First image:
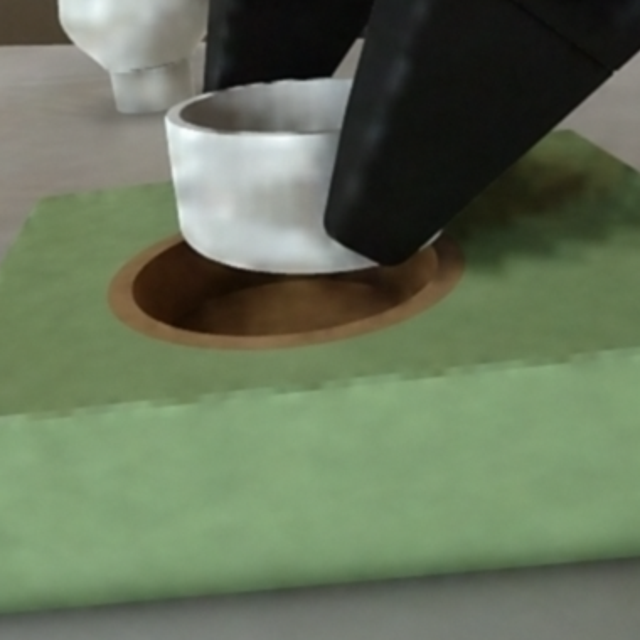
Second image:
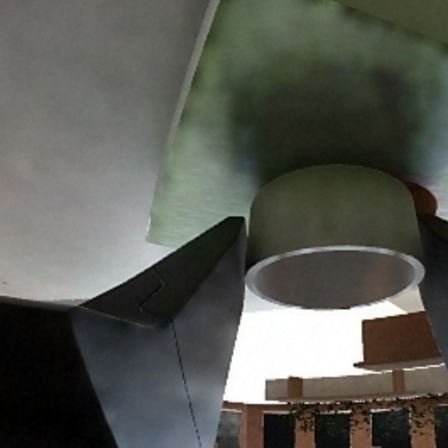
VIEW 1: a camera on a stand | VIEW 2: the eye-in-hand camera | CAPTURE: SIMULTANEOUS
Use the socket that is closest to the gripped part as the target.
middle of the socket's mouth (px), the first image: x=280, y=267
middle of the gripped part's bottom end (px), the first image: x=311, y=230
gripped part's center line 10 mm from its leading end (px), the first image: x=307, y=165
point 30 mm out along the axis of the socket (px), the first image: x=253, y=55
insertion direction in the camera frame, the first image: [0.15, 0.96, 0.25]
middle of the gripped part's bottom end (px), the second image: x=332, y=206
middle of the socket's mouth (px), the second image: x=357, y=217
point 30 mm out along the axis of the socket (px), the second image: x=362, y=334
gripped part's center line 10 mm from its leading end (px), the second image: x=333, y=245
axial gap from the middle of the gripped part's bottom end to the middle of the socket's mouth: 1 mm
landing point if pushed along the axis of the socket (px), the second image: x=332, y=202
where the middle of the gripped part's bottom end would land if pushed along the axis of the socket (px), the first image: x=312, y=237
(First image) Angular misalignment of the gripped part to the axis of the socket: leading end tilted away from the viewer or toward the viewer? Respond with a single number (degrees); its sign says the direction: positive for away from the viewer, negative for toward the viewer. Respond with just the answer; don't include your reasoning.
-1
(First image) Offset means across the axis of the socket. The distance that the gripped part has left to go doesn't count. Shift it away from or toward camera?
Toward
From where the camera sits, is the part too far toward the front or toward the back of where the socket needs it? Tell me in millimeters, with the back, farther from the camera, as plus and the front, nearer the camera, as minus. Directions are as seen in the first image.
+10 mm
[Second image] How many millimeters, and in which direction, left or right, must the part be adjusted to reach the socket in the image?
6 mm, right
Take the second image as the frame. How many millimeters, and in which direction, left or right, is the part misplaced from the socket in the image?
6 mm, left
